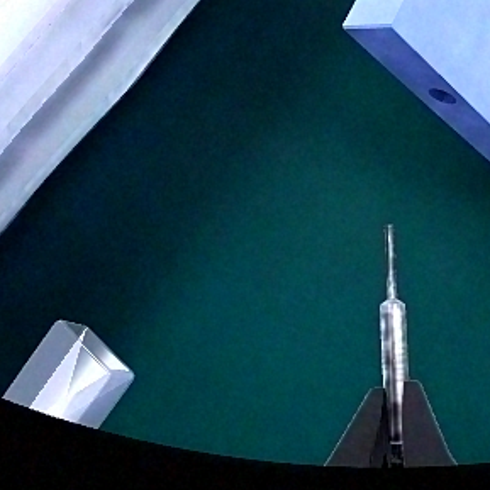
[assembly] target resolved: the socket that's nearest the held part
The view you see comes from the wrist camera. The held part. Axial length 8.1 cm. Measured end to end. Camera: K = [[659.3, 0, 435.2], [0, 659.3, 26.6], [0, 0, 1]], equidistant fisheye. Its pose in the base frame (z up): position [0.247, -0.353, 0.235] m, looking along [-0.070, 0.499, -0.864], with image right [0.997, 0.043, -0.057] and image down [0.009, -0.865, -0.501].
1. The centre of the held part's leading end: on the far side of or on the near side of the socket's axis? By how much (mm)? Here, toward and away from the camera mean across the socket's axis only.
0.1 mm to the far side
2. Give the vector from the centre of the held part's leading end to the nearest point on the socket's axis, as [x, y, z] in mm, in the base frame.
[-0.2, 0.1, 0.2]
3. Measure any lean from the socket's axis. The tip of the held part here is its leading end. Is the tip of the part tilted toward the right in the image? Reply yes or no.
no
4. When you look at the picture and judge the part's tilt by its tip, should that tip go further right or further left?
The tip should go further right.
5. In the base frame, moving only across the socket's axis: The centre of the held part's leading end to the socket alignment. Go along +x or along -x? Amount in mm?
0.2 mm -x
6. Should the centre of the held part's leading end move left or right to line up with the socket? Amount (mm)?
0.2 mm left
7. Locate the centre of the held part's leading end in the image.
(389, 224)
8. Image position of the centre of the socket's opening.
(442, 96)
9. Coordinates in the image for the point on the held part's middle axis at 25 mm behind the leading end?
(393, 330)
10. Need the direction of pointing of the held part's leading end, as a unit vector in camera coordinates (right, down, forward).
[-0.06, -0.89, 0.46]
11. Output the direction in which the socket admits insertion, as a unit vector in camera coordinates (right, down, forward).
[0.36, -0.82, 0.45]
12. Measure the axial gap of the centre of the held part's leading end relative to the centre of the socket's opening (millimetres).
34.8
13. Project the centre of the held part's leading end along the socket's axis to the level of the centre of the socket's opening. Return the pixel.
(443, 96)
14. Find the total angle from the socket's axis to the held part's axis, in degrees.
25
